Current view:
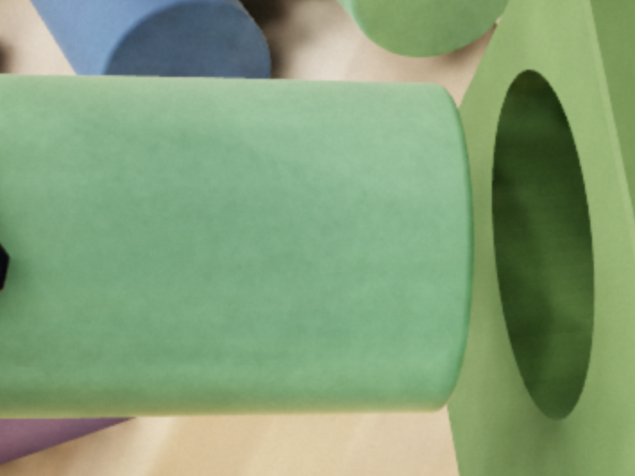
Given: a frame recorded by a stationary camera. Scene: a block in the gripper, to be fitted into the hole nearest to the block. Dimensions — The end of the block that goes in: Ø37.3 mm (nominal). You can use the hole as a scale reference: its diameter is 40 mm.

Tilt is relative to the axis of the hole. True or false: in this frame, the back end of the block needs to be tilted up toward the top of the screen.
False

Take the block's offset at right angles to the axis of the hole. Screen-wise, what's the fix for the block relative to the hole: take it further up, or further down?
Take it further down on the screen.

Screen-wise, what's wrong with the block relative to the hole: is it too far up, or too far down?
It's too far up on the screen.

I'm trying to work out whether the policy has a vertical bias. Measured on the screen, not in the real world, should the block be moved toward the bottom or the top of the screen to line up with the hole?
Bottom
